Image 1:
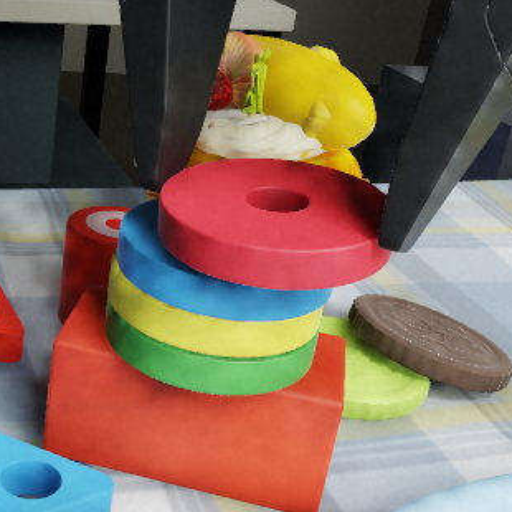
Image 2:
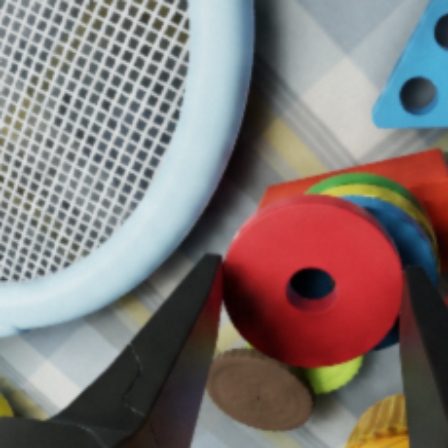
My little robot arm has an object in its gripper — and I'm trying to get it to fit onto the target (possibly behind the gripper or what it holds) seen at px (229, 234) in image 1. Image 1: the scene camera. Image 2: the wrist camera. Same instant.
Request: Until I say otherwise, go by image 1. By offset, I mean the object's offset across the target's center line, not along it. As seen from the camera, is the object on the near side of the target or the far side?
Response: near
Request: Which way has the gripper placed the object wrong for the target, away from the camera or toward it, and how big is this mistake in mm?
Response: Toward the camera, 7 mm.
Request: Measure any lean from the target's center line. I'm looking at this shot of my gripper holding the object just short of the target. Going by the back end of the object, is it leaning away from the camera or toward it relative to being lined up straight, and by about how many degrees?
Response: Toward the camera, 3°
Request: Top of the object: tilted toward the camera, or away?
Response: Toward
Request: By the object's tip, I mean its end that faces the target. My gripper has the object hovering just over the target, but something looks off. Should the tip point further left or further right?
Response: Further left.
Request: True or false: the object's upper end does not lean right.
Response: true
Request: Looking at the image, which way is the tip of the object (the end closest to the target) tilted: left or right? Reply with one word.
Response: right
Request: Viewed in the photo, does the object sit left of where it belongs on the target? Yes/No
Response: No
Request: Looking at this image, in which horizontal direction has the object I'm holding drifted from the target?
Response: To the right.
